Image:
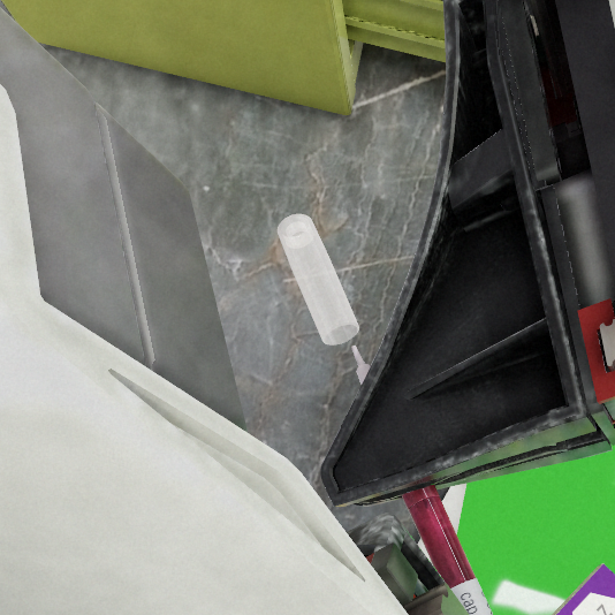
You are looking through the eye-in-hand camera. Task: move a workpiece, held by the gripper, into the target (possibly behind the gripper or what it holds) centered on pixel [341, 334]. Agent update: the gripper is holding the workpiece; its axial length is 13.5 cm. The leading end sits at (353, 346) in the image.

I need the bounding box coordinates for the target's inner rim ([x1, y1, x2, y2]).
[325, 324, 357, 344]
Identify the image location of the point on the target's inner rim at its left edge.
(325, 341)
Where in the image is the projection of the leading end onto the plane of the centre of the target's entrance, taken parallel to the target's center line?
(347, 333)
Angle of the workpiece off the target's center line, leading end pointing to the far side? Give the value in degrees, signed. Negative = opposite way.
+1
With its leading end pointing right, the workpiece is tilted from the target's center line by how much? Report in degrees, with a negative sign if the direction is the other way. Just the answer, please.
-1
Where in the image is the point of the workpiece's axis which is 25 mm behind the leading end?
(388, 424)
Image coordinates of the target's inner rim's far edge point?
(344, 342)
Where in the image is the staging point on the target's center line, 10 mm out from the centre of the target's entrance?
(354, 366)
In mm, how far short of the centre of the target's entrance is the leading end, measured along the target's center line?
4 mm
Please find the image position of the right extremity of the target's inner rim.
(357, 328)
